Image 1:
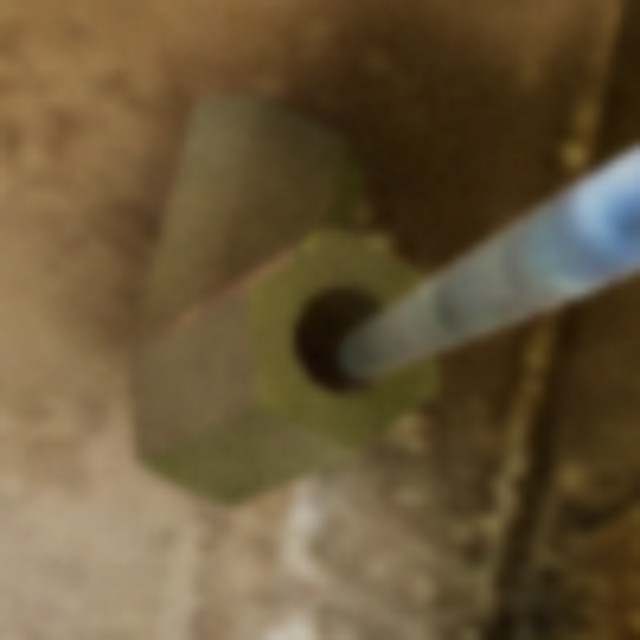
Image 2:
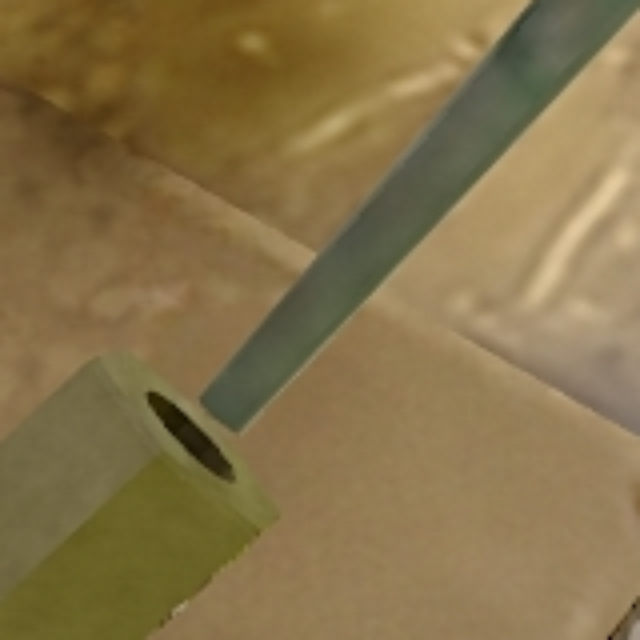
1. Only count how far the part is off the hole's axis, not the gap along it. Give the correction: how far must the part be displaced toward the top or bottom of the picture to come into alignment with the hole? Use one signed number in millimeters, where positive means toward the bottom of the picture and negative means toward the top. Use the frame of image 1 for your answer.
-1.6 mm

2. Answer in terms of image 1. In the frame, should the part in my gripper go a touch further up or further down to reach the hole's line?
up

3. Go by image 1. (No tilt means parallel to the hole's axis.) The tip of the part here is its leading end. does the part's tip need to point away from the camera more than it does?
no

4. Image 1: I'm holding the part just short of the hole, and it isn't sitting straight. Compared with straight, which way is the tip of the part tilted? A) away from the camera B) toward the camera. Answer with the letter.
A
